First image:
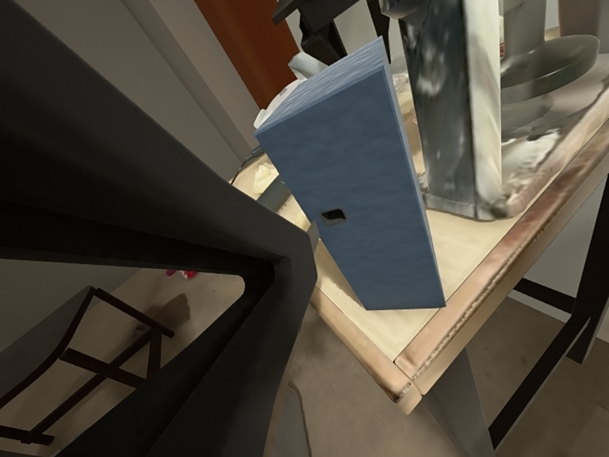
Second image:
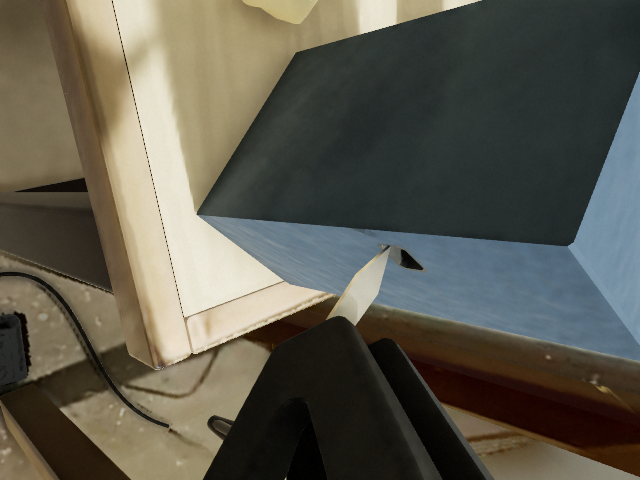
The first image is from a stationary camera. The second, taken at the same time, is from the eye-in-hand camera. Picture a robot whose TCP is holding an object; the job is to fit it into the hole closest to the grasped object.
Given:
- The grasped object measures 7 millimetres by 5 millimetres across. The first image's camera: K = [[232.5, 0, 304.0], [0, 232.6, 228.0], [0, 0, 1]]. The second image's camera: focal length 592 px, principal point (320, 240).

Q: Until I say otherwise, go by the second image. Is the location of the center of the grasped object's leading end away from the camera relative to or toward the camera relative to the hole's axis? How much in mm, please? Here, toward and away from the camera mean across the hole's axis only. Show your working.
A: The second image: leading end at (389, 245), hole at (402, 258)
The first image: leading end at (315, 218), hole at (333, 217)
Let g be the gap along the axis, d the offset away from the second image's camera, and s the offset to the right in the second image
s ≈ -3.0 mm
In the second image it looks -1.0 mm out along the axis: 0.94 g + 0.33 d = -1.0
In the first image it looks -6.3 mm across the axis (right is positive): 0.97 d + 0.24 s = -6.3
Solving: g = 1.0 mm, d = -5.8 mm
Final answer: toward, 5.8 mm

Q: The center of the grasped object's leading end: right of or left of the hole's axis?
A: left

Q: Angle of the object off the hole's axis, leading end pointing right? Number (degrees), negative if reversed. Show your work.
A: Leading end at (389, 245)
10 mm back along its center line: (359, 292)
If it were straight, that would be at (365, 295)
The difference has a component of 6.6 px left
At about 5.85 px/mm, that's 6.6 / 5.85 = 1.1 mm
Its tail end leans asin(1.1 / 10) = 6° that way, so its leading end points right
Final answer: 6
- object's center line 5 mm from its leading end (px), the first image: (312, 229)
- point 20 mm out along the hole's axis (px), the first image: (324, 261)
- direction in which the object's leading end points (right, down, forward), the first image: [0.23, -0.76, 0.60]
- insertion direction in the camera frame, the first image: [0.22, -0.69, 0.69]
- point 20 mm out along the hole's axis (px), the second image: (355, 355)
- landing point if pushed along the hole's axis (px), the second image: (392, 241)
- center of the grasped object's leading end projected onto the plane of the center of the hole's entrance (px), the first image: (315, 216)

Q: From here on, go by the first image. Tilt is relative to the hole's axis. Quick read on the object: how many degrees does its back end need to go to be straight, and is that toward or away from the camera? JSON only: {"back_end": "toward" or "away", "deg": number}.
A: {"back_end": "toward", "deg": 7}

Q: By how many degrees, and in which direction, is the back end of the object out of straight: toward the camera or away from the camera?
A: 7°, away from the camera
